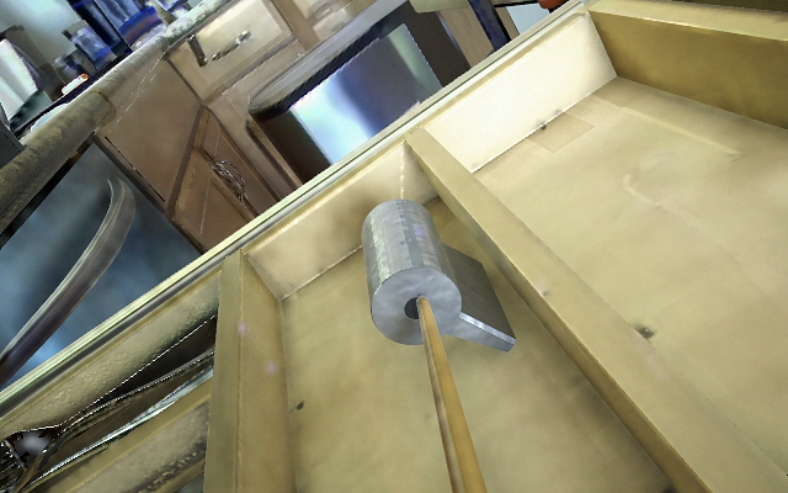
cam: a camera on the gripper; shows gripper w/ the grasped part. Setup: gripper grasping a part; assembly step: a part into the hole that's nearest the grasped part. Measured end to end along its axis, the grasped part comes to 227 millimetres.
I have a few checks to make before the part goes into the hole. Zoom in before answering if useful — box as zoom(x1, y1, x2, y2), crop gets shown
zoom(380, 240, 510, 370)
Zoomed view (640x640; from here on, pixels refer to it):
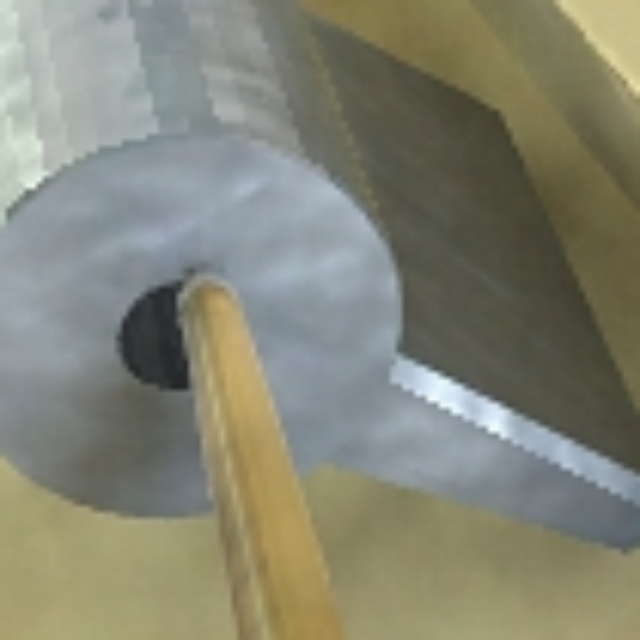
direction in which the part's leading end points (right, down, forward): [-0.09, -0.45, 0.89]

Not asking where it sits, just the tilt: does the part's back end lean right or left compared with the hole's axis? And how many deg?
0°
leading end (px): (207, 298)
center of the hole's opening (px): (179, 336)

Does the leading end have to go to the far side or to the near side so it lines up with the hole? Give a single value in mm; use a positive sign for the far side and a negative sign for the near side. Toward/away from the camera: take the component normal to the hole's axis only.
3.8
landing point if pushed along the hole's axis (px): (200, 273)
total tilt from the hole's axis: 1°
